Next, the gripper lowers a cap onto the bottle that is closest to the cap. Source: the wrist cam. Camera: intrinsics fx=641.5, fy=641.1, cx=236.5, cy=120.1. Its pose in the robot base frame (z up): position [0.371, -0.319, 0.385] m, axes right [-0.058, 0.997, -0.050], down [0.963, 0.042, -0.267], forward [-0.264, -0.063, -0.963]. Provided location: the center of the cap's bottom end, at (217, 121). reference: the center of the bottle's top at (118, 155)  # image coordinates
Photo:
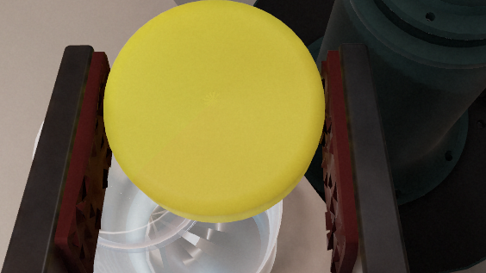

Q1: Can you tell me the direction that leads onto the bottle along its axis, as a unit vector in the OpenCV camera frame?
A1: [0.05, 0.27, 0.96]
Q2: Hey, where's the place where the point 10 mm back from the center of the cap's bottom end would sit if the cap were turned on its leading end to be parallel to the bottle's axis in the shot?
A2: (213, 107)
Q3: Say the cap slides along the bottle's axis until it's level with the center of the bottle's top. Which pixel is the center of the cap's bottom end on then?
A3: (220, 131)
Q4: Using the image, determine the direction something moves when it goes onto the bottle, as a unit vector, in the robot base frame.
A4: [0.00, 0.00, -1.00]
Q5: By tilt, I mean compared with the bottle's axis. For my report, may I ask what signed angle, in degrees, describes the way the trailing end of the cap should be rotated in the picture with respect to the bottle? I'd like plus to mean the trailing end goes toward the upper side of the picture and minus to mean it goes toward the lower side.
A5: +3°
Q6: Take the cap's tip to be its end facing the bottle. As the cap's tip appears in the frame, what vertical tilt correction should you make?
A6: Tip tilted down
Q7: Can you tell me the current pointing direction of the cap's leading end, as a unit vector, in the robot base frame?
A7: [-0.05, -0.04, -1.00]
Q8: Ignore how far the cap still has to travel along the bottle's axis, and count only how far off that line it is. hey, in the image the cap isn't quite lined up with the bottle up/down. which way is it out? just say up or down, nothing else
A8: up
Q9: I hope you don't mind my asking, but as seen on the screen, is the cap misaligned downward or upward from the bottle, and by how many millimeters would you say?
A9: Upward, 5.0 mm
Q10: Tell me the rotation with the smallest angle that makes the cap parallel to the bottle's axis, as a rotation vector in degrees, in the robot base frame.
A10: [2, -3, 0]
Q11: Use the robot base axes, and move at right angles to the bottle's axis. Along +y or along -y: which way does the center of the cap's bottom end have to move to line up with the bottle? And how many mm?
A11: 21.3 mm -y
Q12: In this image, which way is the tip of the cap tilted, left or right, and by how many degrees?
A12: Left, 2 degrees
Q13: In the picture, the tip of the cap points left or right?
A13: left
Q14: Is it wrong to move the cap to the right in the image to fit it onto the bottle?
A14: Yes
